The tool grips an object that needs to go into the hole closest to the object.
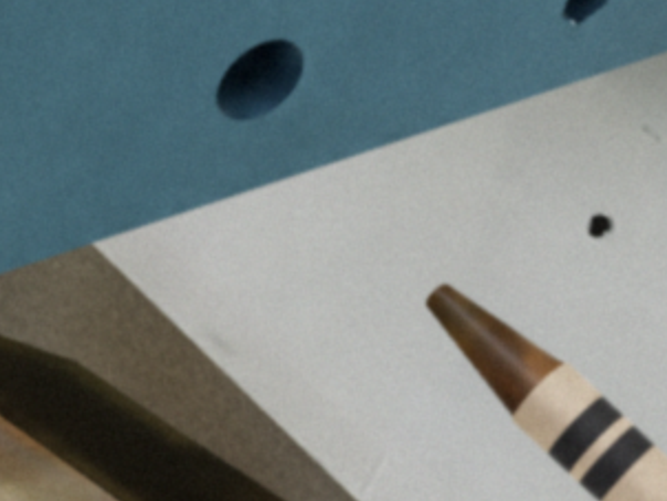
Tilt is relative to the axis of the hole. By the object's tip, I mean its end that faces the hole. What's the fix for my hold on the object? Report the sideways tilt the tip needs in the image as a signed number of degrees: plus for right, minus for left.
4°
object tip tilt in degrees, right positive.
-4
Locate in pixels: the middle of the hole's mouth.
(261, 81)
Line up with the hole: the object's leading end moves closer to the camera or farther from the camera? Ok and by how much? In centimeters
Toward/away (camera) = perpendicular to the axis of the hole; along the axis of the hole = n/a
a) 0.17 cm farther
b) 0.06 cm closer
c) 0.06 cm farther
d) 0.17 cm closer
d
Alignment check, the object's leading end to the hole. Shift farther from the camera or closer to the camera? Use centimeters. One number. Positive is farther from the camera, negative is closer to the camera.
-0.17
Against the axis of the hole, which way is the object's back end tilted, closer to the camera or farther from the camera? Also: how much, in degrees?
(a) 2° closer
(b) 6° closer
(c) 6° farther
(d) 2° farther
c
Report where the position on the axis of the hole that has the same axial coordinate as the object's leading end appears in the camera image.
(442, 277)
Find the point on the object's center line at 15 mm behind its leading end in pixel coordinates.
(550, 401)
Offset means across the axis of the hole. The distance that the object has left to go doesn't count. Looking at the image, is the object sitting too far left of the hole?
Yes
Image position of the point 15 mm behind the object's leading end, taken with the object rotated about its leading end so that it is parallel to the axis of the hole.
(540, 406)
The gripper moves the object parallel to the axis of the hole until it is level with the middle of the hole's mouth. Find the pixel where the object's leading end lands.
(256, 99)
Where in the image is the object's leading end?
(435, 293)
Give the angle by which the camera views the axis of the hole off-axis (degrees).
58
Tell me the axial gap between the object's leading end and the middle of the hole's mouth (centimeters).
2.61
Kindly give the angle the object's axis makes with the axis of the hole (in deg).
7
